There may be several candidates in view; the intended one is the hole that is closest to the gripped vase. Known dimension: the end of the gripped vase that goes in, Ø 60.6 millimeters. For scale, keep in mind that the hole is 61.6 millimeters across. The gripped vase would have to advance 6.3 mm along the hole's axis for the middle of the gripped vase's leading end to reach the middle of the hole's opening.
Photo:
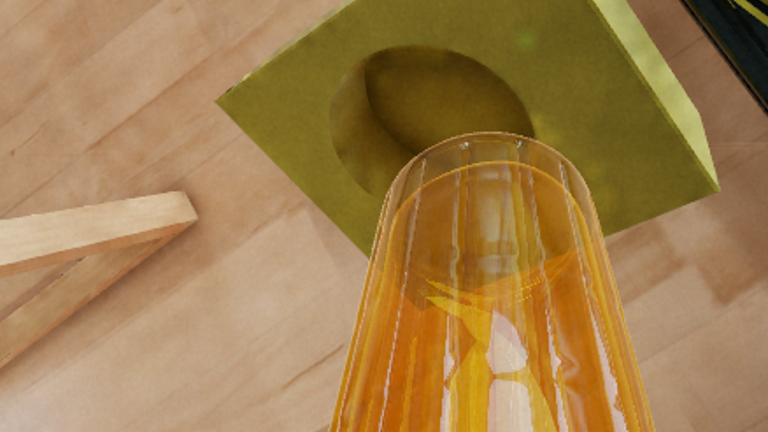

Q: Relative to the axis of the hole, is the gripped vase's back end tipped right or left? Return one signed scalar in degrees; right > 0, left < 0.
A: 11
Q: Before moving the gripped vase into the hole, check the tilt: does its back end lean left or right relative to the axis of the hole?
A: right
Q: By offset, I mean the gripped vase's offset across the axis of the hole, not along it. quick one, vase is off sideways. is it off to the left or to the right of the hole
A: to the right
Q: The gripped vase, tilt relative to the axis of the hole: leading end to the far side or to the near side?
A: far side
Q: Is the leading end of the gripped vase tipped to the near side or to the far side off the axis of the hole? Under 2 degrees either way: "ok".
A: far side
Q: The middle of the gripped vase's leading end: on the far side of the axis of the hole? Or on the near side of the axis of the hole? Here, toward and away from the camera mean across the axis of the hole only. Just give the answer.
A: far side
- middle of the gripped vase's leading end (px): x=488, y=213
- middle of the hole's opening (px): x=430, y=141
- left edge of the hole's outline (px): x=330, y=104
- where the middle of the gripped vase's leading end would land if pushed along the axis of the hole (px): x=492, y=199
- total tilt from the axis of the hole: 12 degrees
